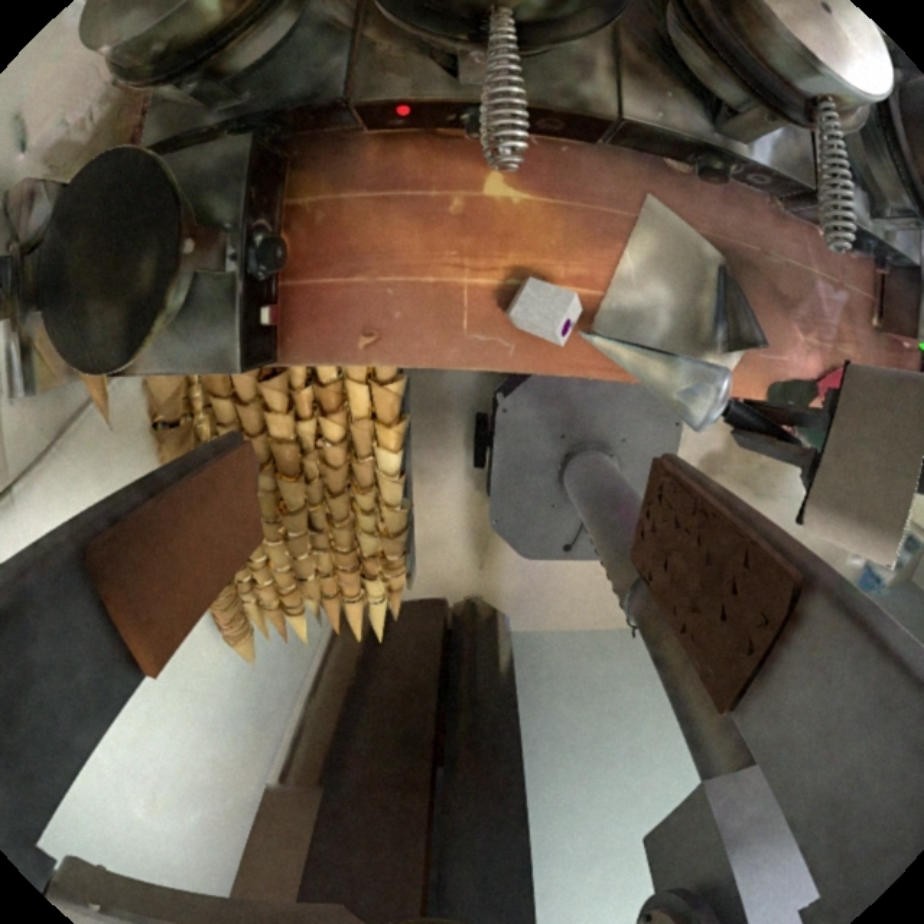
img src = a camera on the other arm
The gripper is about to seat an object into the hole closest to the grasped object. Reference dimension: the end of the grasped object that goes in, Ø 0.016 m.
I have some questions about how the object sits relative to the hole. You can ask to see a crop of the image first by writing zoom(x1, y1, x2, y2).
zoom(500, 260, 650, 410)
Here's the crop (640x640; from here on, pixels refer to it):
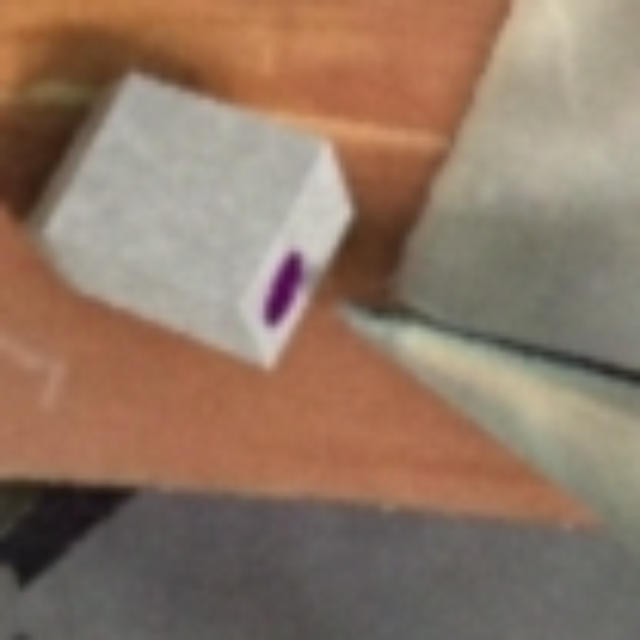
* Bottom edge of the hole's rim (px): [270, 324]

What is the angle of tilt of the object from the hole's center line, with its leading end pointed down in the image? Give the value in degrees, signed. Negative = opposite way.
-2

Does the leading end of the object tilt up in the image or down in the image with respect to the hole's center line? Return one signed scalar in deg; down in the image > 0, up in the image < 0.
-2
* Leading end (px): [334, 305]

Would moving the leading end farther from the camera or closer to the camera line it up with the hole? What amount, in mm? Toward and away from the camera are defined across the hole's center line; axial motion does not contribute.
Unclear from this view: somewhere between 7.0 mm closer and 11.0 mm farther. I'd look again from closer, or from another side.

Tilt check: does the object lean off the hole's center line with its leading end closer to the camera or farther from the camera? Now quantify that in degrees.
5° closer
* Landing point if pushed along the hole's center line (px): [282, 284]
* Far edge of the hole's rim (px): [295, 293]
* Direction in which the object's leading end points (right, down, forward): [-0.82, -0.48, 0.32]
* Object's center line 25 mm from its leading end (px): [434, 351]
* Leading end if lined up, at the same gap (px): [335, 310]
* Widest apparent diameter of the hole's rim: 74 px
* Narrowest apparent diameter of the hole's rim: 25 px
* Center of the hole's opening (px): [284, 289]
